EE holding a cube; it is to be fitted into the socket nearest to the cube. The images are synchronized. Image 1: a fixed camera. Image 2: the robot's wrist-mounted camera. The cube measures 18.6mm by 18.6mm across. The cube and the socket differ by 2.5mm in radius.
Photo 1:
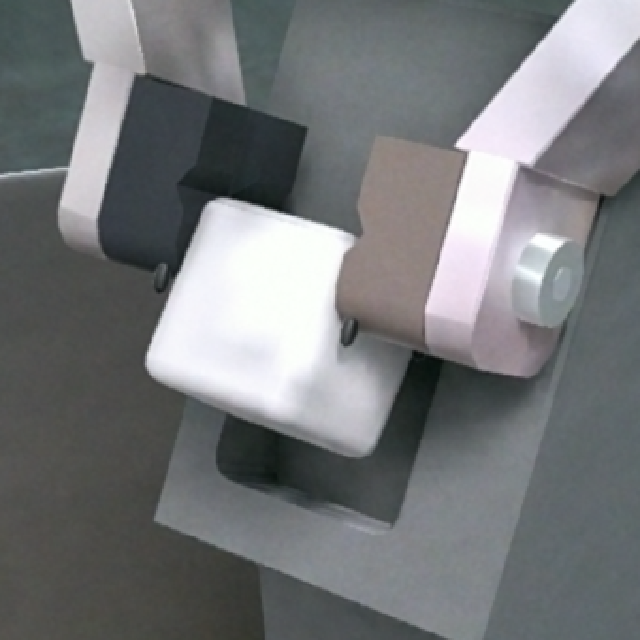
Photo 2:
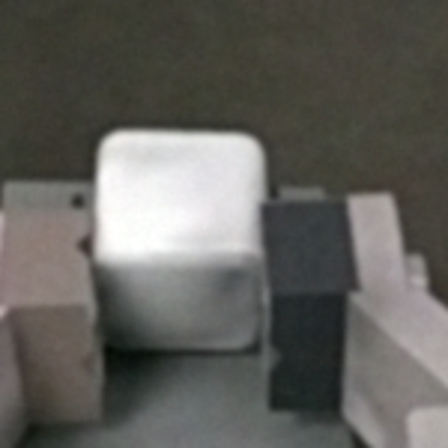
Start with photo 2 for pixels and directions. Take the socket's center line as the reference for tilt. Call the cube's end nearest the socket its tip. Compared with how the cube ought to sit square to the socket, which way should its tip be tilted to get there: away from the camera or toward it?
Toward it
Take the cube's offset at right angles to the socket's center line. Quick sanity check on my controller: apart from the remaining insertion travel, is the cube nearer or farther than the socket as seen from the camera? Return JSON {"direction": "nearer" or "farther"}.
{"direction": "nearer"}
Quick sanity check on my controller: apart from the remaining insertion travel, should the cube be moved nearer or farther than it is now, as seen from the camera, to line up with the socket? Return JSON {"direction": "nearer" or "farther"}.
{"direction": "farther"}
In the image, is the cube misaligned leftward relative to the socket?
Yes
